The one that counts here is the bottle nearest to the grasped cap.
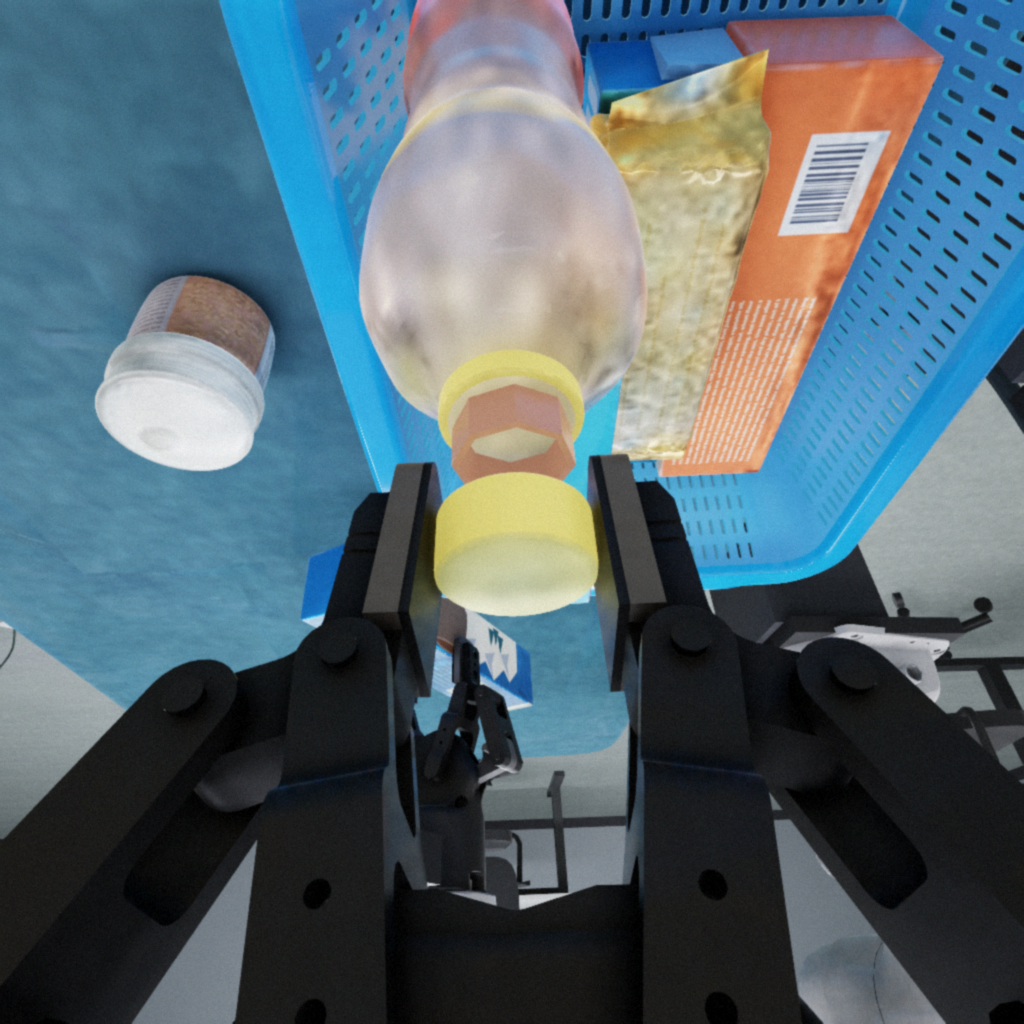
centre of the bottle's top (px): (513, 465)
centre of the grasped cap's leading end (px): (514, 518)
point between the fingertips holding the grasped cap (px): (514, 518)
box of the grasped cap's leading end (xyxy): [436, 468, 591, 558]
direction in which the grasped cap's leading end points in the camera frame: [-0.04, -0.81, 0.59]
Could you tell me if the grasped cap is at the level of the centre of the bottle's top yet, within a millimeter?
no
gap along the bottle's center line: 10.0 mm
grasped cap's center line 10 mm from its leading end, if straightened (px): (516, 563)
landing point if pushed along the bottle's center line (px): (512, 477)
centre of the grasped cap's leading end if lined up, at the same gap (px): (516, 507)
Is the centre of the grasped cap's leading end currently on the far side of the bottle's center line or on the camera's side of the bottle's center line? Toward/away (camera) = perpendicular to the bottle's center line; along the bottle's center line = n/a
far side
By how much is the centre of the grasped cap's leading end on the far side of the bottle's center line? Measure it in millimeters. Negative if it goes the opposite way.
3.6
